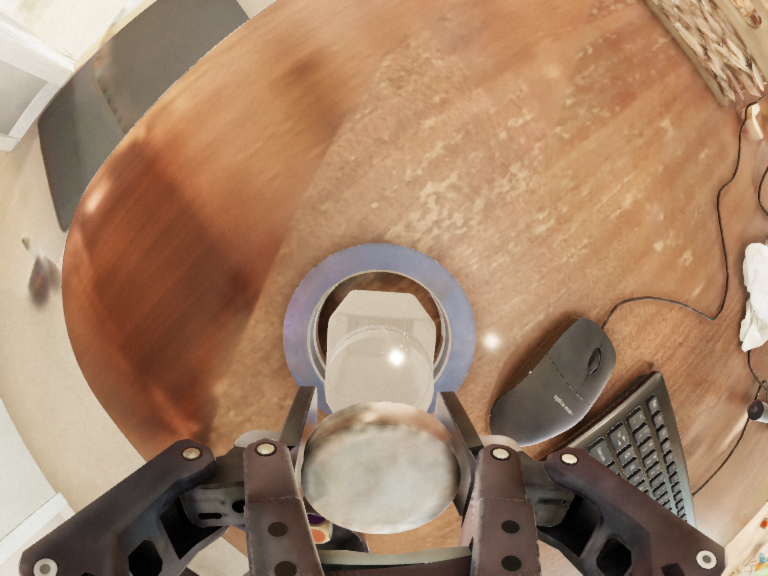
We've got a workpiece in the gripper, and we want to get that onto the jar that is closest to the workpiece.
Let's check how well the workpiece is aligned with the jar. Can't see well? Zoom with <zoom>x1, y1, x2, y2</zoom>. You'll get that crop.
<zoom>210, 276, 510, 576</zoom>
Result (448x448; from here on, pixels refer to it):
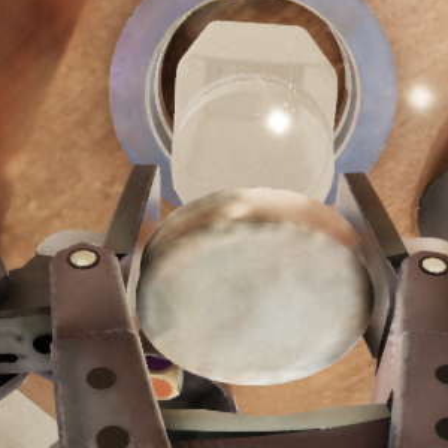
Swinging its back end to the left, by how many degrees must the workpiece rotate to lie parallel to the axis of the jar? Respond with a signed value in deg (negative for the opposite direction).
1
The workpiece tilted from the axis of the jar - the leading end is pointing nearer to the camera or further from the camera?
nearer
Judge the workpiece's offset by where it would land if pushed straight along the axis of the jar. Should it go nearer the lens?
Yes
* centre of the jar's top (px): (252, 170)
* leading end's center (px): (253, 280)
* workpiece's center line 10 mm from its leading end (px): (254, 314)
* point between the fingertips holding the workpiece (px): (247, 201)
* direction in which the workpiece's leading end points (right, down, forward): [-0.02, -0.20, 0.98]
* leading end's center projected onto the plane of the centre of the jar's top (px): (254, 235)
